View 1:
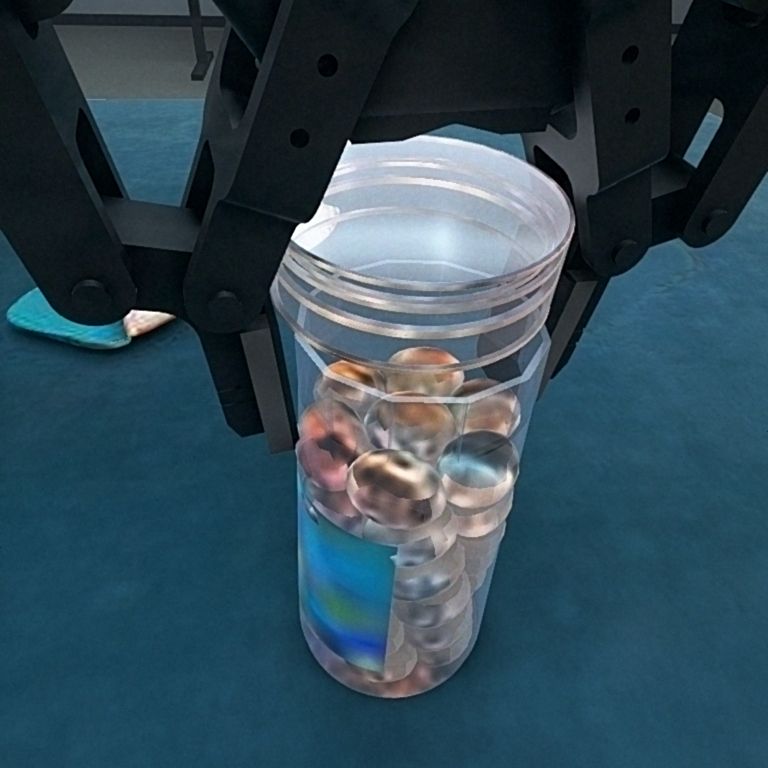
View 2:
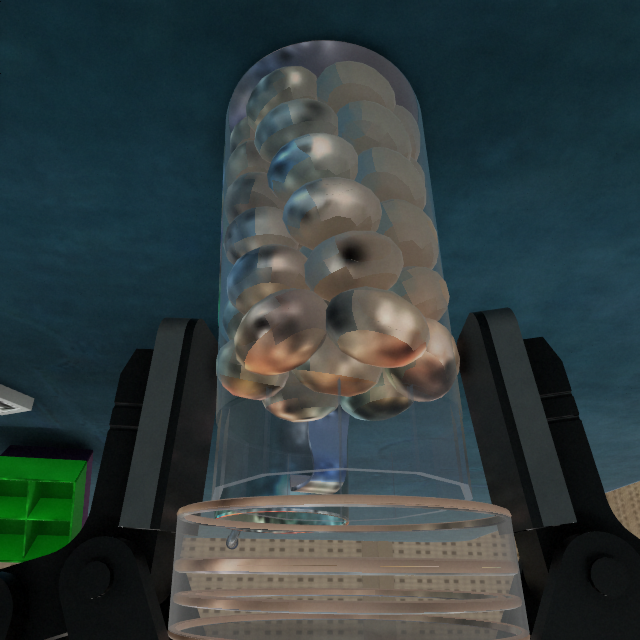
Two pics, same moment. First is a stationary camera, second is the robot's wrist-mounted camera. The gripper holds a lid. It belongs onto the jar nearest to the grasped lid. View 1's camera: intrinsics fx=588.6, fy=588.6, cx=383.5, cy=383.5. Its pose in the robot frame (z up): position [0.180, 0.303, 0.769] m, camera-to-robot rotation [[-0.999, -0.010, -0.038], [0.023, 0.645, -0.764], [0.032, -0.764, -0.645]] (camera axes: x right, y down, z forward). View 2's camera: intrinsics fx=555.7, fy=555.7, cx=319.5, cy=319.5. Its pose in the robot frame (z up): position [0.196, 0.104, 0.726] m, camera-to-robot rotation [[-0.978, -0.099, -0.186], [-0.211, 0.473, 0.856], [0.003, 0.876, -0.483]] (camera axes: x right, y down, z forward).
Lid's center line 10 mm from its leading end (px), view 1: [414, 235]
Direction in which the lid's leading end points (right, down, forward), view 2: [0.01, -0.91, 0.41]
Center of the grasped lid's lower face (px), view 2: [342, 513]
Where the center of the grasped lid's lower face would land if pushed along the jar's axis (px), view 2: [341, 490]
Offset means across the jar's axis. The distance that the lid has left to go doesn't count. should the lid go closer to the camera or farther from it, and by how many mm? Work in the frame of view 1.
closer to the camera, 8.1 mm
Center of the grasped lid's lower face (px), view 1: [410, 280]
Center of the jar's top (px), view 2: [341, 500]
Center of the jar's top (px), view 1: [421, 320]
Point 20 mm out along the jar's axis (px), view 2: [343, 621]
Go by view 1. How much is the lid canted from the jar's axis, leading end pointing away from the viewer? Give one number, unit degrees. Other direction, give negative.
4.6
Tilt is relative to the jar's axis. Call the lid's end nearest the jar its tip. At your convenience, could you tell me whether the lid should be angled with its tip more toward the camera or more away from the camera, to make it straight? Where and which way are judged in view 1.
Toward
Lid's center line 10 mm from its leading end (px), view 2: [342, 578]
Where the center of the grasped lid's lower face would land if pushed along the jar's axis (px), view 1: [408, 296]
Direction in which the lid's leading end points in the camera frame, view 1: [-0.04, 0.71, 0.70]
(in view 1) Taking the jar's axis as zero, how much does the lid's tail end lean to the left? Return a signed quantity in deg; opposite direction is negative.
-0.9
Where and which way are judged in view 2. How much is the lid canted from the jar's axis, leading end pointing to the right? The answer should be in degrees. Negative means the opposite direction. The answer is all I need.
0.8
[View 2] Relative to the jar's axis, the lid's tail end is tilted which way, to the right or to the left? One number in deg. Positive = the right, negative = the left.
-0.8
